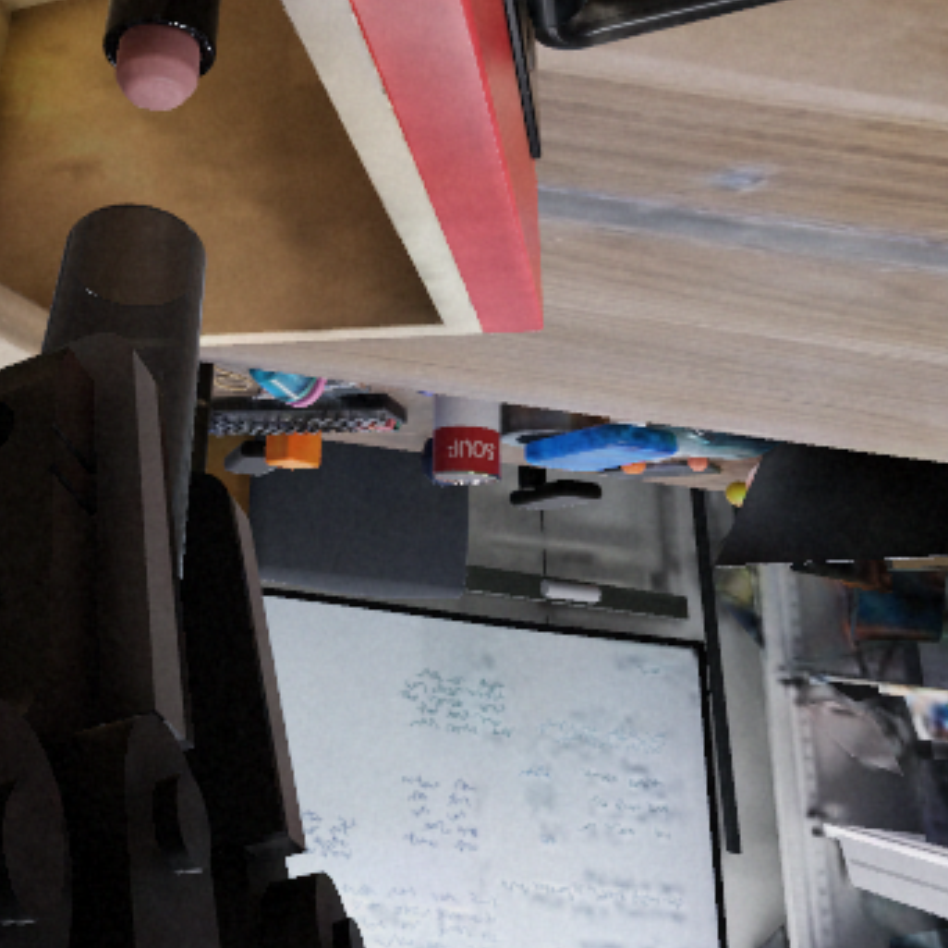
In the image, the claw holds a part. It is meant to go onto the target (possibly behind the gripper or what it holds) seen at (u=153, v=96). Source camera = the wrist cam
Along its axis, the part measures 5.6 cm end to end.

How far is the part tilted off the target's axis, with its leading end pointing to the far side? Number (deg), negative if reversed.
+25

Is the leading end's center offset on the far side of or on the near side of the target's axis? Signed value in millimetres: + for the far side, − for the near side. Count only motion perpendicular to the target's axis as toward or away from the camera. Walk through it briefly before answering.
Leading end at [135, 258], target at [153, 96]
Gap along the axis ≈ 23.9 mm
Pushed straight on, it lands at [154, 99]
Its miss has a component of 2.2 px to the far side
Scale that way ≈ 3.83 px/mm
Offset = 2.2 / 3.83 = 0.6 mm
Answer: +0.6
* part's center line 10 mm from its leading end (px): [126, 314]
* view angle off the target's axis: 59 degrees
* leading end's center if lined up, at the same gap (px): [134, 256]
